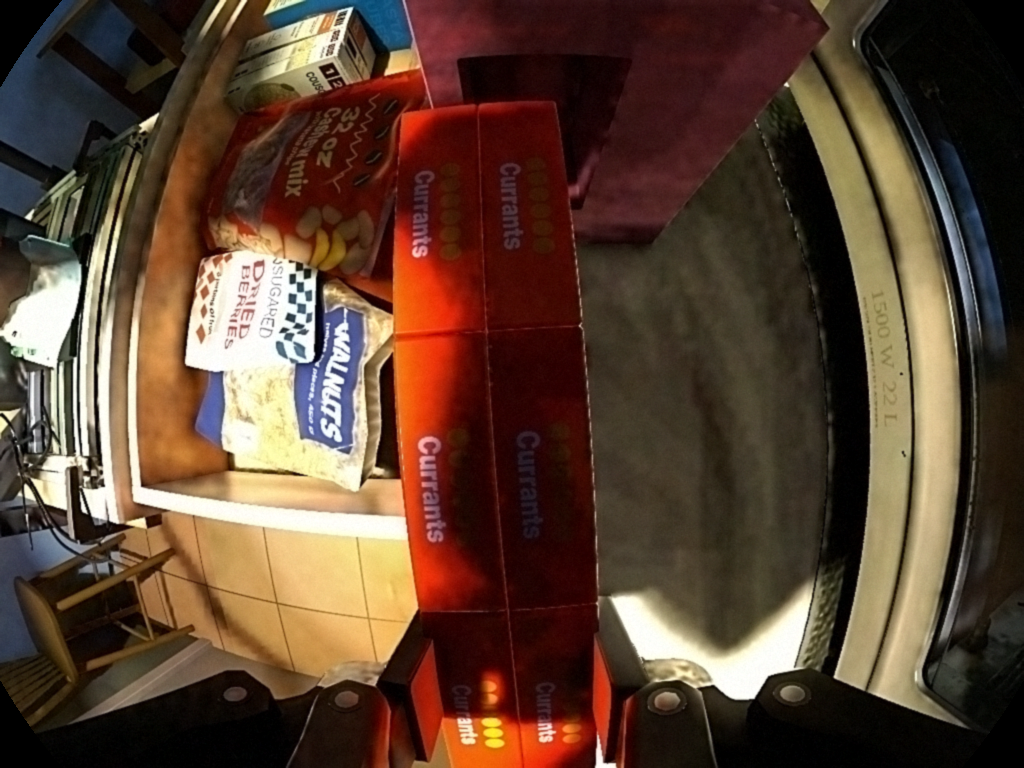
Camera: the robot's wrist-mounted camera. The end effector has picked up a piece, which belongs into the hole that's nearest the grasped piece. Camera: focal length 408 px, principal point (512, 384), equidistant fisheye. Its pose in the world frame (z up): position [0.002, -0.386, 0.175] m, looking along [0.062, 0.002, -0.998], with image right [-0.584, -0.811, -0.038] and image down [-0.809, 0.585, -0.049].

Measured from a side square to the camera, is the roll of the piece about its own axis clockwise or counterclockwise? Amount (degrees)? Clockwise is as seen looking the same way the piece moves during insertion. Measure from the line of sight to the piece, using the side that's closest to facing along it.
counterclockwise, 2°
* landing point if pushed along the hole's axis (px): (487, 176)
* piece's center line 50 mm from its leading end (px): (496, 341)
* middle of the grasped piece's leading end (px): (487, 182)
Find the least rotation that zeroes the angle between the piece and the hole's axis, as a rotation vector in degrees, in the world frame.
[0, 0, 0]
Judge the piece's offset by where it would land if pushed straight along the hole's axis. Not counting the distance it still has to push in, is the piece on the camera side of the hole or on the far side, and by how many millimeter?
On the far side, 11.6 mm.
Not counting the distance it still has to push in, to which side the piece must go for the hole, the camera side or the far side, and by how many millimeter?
To the camera side, 11.6 mm.
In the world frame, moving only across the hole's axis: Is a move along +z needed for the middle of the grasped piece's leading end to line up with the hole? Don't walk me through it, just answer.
yes
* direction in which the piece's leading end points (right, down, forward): [-0.06, -1.00, 0.06]
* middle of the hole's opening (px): (537, 152)
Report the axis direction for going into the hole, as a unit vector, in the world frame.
[0.85, -0.53, 0.00]
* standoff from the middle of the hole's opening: 2.2 mm
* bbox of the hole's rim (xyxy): [456, 58, 633, 214]
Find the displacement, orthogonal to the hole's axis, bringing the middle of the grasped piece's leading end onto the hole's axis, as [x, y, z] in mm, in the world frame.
[-8.1, -12.9, 11.7]
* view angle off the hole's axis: 55°
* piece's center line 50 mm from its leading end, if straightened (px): (496, 341)
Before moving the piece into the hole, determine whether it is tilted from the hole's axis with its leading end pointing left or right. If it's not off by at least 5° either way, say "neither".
neither
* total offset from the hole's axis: 19.2 mm
